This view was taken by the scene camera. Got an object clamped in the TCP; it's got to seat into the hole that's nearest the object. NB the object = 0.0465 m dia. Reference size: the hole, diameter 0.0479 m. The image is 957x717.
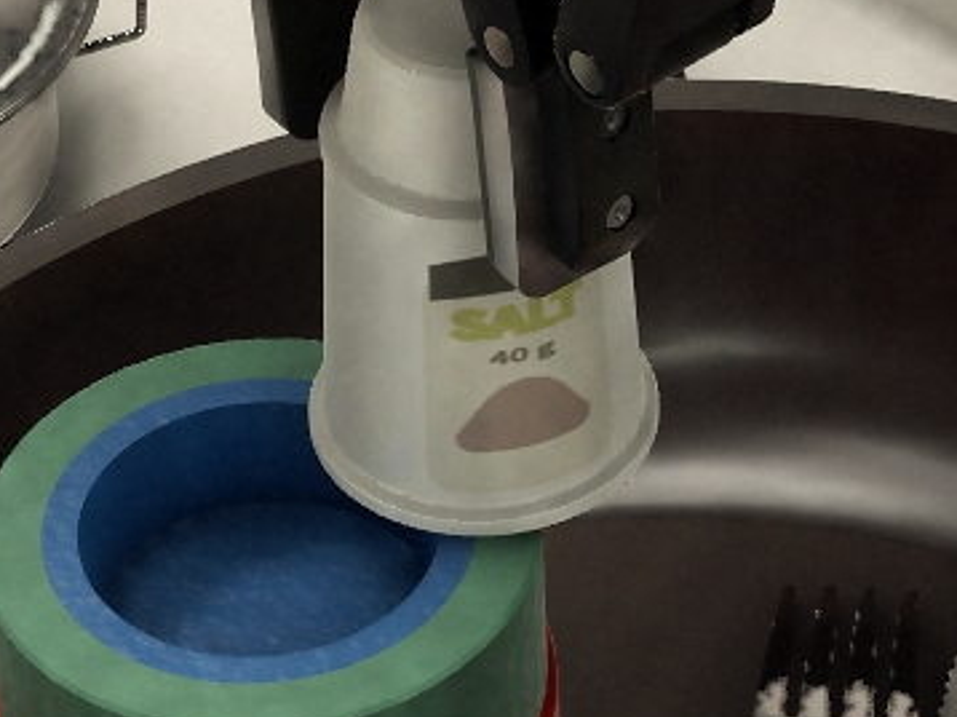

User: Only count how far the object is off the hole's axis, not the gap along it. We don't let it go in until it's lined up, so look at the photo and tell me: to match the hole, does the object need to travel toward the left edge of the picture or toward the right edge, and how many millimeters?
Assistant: Toward the left edge, 30.6 mm

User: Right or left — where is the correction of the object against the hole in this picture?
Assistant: Left

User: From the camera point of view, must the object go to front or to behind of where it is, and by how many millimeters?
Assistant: To front, 17.2 mm

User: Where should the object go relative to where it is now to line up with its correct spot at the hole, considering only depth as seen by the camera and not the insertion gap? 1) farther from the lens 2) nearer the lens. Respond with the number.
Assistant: 2
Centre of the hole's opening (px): (258, 526)
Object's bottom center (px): (483, 416)
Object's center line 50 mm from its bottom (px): (470, 128)
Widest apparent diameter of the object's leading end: 349 px
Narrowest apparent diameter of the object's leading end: 236 px
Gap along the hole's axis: 1.2 mm
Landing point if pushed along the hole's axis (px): (484, 422)
